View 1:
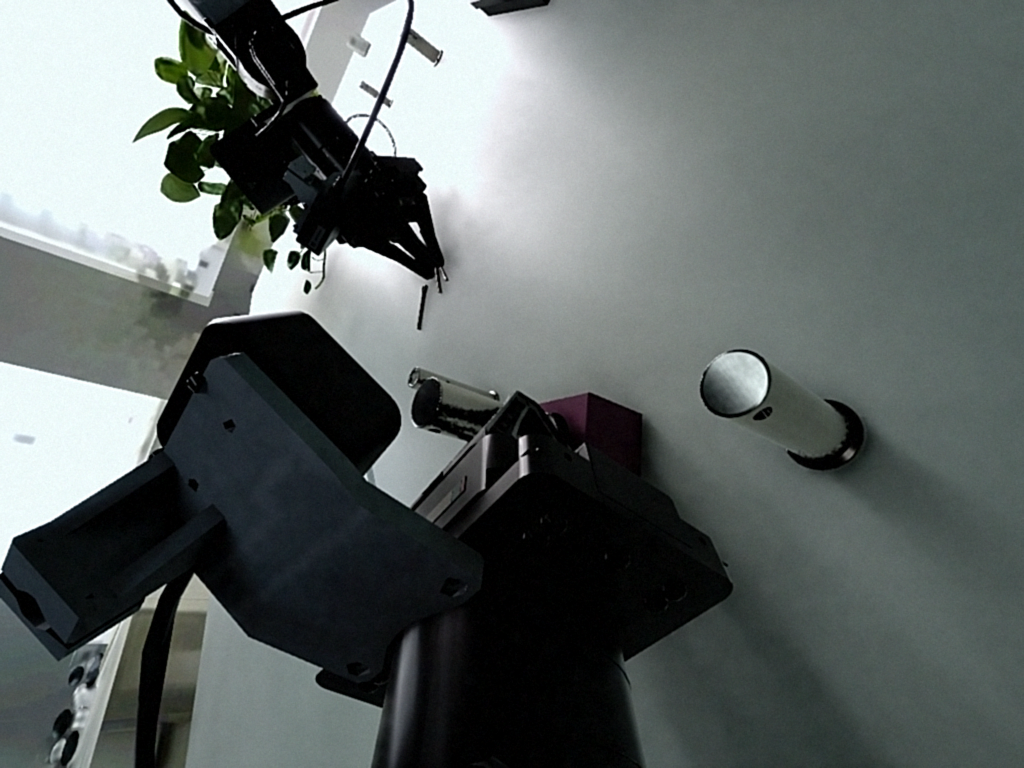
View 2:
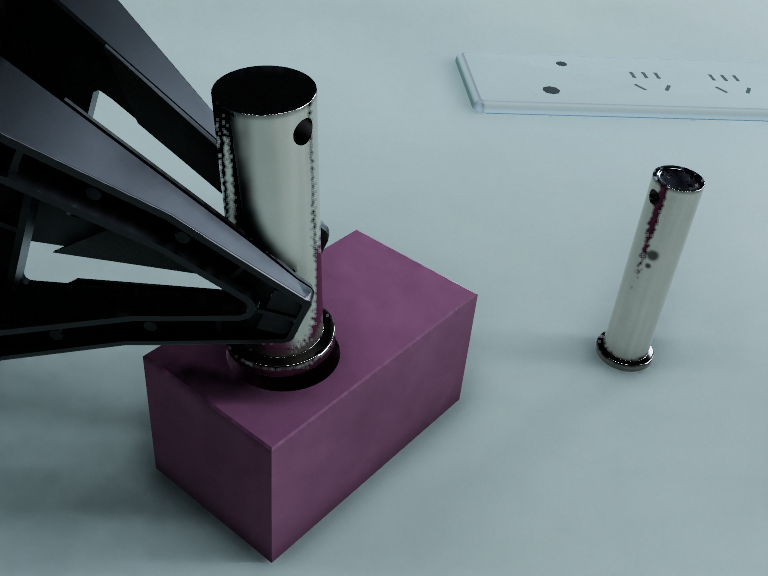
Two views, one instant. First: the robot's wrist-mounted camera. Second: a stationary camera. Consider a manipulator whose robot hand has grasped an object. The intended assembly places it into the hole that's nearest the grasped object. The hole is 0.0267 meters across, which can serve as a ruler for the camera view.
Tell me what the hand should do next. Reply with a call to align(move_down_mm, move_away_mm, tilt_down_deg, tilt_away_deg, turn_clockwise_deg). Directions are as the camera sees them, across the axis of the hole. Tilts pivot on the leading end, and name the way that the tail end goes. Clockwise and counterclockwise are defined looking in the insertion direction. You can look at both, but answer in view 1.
align(-0.6, 0.3, 1, 4, 0)
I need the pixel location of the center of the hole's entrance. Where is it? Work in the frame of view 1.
[548, 440]
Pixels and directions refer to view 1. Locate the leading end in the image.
[542, 439]
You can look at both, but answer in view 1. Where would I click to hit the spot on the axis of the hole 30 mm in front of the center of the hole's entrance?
[497, 424]
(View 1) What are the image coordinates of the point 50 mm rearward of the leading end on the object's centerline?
[456, 412]
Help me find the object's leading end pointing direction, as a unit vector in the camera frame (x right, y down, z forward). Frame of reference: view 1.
[0.72, 0.29, 0.62]
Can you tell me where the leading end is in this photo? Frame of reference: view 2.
[281, 338]
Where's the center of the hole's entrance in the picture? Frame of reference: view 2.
[283, 351]
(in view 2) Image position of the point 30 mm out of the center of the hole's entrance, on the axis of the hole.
[284, 247]
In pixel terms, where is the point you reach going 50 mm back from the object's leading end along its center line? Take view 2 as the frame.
[268, 155]
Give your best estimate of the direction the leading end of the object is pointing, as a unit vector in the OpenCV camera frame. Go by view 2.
[-0.02, 0.76, 0.65]
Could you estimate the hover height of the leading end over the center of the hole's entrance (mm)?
4 mm
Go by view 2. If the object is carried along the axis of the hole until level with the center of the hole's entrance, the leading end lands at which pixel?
[281, 350]
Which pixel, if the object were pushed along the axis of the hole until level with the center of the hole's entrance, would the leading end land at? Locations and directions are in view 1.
[548, 441]
